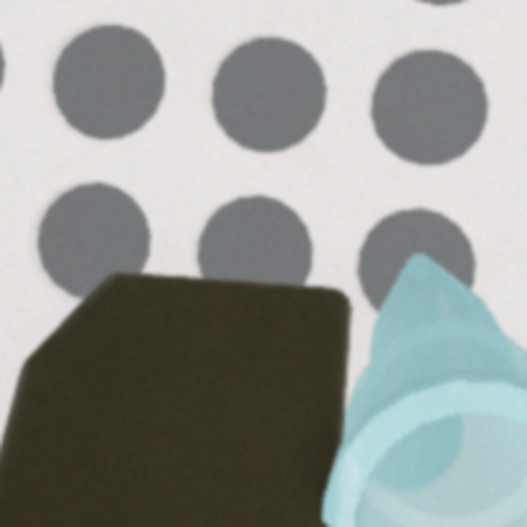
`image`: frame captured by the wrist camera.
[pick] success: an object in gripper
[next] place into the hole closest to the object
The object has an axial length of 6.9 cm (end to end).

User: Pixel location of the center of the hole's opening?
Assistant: (415, 267)

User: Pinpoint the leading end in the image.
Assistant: (419, 266)

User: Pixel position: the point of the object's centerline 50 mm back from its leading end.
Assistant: (450, 409)

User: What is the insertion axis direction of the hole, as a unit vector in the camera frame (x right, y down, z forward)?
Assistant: [0.02, 0.08, 1.00]

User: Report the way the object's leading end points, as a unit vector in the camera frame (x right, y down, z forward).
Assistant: [-0.03, -0.04, 1.00]

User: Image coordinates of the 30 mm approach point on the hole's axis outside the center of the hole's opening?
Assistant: (398, 269)

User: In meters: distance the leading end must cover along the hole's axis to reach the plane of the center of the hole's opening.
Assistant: Can't tell exactly when looking along the axis: about 0.000 to 0.011 m. A side view would settle it.

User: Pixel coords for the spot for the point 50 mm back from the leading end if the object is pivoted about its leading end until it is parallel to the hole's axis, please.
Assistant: (385, 269)

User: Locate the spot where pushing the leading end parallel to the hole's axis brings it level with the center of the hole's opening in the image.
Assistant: (420, 265)

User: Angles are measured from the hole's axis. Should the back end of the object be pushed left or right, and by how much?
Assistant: Left, 3°

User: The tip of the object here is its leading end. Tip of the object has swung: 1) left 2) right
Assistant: 1

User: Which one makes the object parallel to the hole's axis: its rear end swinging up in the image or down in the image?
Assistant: Up

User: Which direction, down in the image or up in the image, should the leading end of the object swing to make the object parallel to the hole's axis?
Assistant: Down
